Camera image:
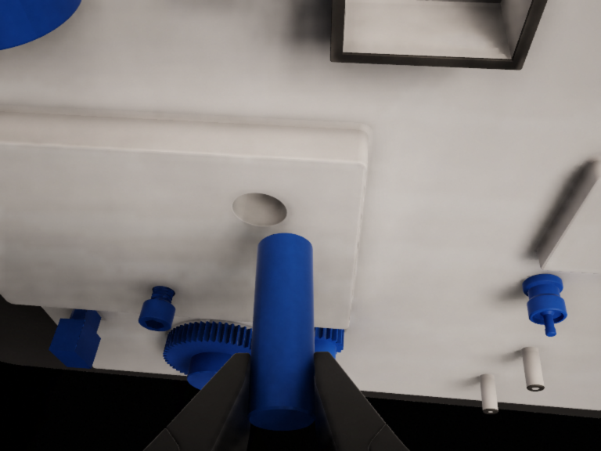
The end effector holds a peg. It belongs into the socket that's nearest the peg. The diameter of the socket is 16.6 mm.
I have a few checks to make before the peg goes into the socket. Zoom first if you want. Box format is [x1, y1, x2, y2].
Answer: [110, 141, 420, 451]
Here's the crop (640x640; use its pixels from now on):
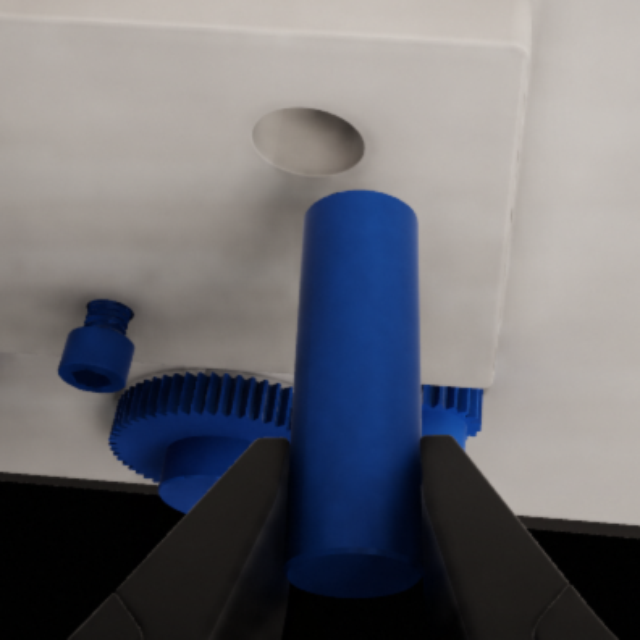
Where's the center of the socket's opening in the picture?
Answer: (307, 143)
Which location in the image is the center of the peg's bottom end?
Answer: (360, 221)
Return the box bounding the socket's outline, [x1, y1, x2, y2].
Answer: [253, 108, 362, 176]
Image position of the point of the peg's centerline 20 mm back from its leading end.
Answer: (358, 347)
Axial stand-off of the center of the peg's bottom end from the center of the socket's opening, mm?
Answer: 15.0 mm
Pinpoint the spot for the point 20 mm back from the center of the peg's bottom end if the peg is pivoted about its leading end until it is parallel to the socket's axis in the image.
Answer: (344, 350)
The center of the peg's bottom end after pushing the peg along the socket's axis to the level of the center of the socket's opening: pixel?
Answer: (371, 137)
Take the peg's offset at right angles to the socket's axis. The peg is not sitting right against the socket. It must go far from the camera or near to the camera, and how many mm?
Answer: Far from the camera, by 4.0 mm.
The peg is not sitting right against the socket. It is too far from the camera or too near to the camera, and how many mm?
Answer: Too near to the camera, by 4.0 mm.
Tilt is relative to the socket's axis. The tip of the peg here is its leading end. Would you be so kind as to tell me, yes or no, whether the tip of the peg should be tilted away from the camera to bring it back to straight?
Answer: No
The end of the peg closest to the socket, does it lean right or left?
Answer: It leans left.
